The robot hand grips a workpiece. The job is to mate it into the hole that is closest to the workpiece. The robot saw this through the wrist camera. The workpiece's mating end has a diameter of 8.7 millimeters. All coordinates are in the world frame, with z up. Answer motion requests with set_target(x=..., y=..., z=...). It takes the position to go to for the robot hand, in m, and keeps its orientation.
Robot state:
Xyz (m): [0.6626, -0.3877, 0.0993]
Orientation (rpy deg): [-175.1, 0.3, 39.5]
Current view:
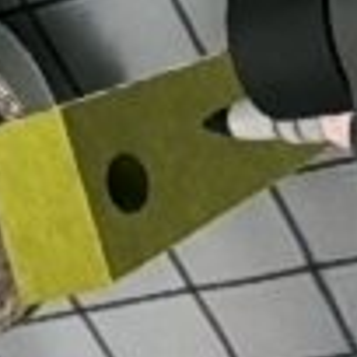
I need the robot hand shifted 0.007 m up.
set_target(x=0.6626, y=-0.3877, z=0.1063)
